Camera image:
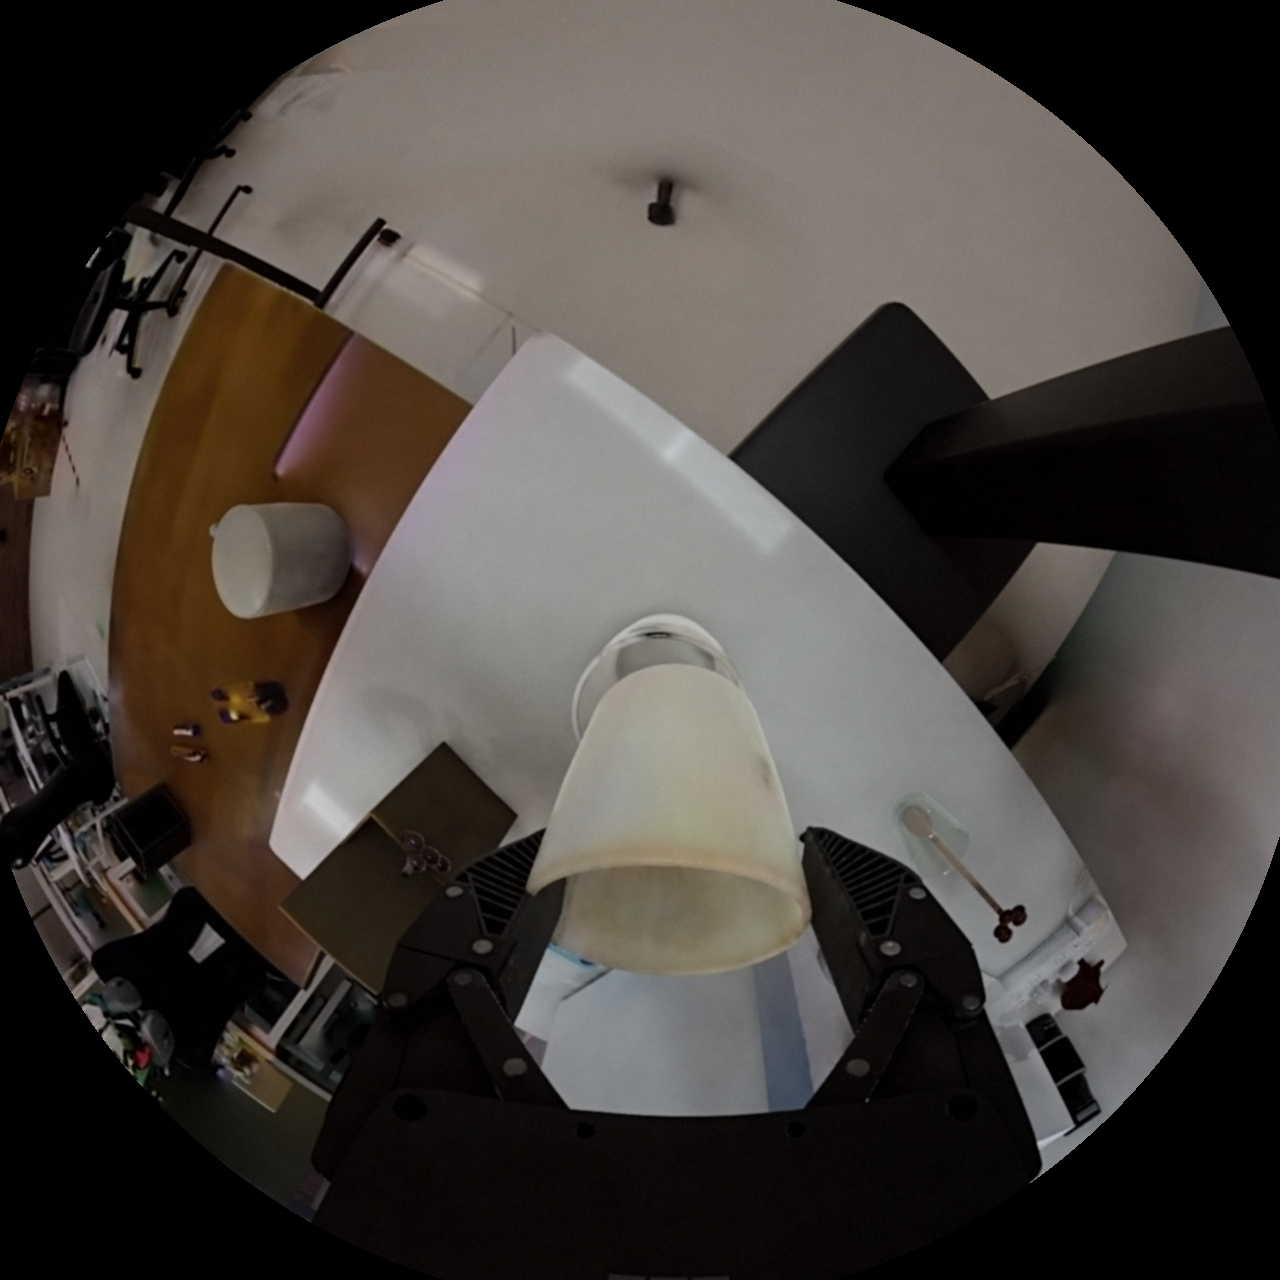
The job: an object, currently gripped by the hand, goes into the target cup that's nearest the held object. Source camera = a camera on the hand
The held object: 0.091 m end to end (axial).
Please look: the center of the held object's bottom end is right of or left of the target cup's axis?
right
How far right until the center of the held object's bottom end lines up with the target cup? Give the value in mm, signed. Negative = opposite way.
-6.7
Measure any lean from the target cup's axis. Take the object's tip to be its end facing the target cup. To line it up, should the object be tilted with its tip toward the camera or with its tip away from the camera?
Tilt it 17° with its tip away from the camera.
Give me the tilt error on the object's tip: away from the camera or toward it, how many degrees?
Toward the camera, 17°
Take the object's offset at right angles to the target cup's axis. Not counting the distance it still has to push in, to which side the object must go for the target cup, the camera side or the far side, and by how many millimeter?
To the far side, 4.1 mm.
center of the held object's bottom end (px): (675, 727)
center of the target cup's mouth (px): (660, 721)
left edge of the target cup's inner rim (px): (576, 715)
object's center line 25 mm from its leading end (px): (673, 771)
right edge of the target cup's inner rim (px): (744, 725)
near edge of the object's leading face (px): (680, 662)
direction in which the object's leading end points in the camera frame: [0.09, -0.50, 0.86]
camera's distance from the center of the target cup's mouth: 20.8 cm
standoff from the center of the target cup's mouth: 14.9 mm
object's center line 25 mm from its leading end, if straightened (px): (674, 755)
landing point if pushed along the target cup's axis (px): (675, 714)
